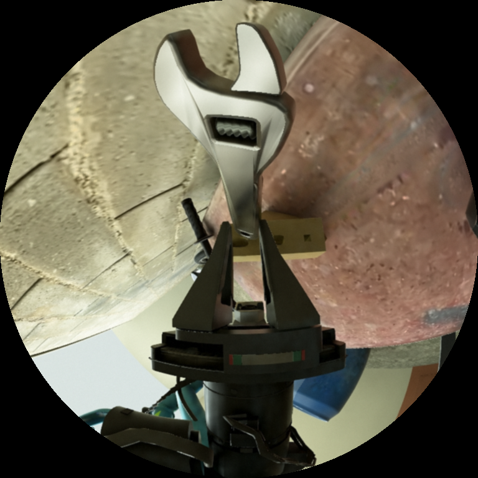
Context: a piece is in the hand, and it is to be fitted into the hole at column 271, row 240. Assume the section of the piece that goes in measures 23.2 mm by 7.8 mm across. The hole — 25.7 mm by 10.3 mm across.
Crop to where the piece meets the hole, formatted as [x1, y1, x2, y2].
[190, 180, 300, 290]
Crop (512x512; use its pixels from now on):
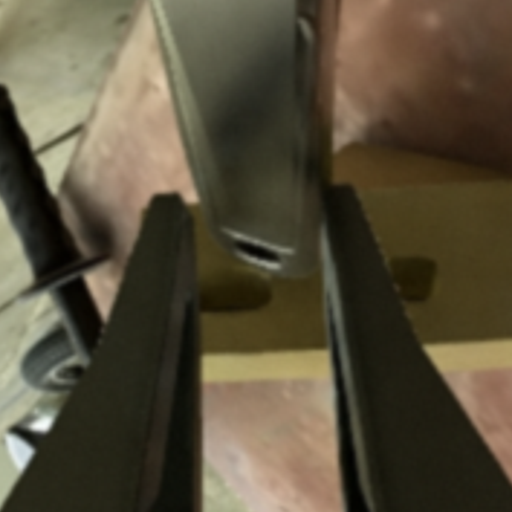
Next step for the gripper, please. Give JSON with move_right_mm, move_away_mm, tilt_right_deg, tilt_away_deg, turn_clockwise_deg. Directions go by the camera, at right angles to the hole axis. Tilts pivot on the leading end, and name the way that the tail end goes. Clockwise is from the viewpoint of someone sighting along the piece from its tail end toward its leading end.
{"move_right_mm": 21.3, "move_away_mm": -9.4, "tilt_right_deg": -8, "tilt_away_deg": 1, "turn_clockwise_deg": -21}
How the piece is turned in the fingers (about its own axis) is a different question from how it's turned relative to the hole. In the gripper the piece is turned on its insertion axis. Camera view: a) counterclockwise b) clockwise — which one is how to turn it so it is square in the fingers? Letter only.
a
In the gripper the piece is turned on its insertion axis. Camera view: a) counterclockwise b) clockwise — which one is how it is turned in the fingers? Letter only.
b
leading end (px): (269, 259)
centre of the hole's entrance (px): (380, 280)
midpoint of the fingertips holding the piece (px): (255, 207)
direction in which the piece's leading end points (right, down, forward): [0.08, 0.28, 0.96]
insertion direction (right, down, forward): [0.22, 0.26, 0.94]
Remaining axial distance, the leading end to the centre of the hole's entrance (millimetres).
Unclear when looking along the axis: probably 5 to 23 mm. A side view would settle it.
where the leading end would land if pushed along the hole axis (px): (278, 274)
